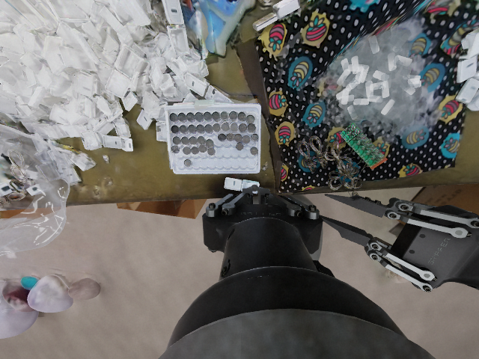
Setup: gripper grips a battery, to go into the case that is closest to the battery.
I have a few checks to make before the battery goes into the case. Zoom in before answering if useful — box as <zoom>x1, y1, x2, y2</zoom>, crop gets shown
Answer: <zoom>210, 140, 310, 240</zoom>
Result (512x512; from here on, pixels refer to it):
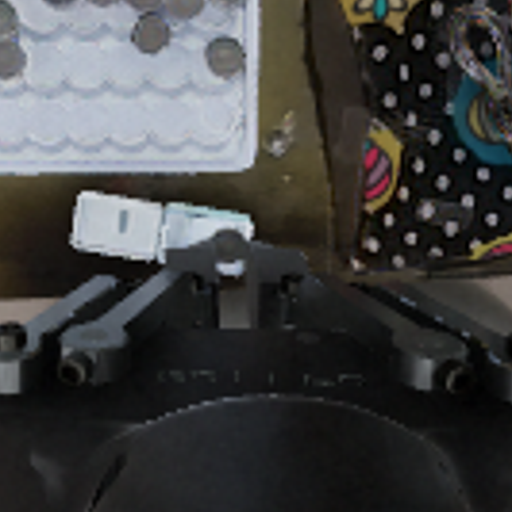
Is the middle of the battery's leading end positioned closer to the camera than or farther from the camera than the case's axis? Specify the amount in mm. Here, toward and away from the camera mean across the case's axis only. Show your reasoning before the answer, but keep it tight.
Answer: Leading end at (227, 243), case at (204, 242)
Gap along the axis ≈ 11.8 mm
Pushed straight in, it lands at (225, 231)
Its miss has a component of 8.9 px closer to the camera
Scale that way ≈ 3.03 px/mm
Offset = 8.9 / 3.03 = 2.9 mm
So: closer, 2.9 mm
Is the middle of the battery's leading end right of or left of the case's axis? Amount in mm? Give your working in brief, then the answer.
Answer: Leading end at (227, 243), case at (204, 242)
Gap along the axis ≈ 11.8 mm
Pushed straight in, it lands at (225, 231)
Its miss has a component of 21.8 px right
Scale that way ≈ 3.22 px/mm
Offset = 21.8 / 3.22 = 6.8 mm
So: right, 6.8 mm
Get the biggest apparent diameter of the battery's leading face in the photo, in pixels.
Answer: 39 px
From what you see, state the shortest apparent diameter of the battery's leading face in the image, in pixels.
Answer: 34 px
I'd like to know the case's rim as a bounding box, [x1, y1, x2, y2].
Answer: [161, 212, 248, 272]
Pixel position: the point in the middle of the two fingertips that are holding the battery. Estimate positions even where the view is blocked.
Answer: (226, 247)
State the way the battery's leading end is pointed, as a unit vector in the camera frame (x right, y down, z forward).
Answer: [0.05, -0.39, 0.92]
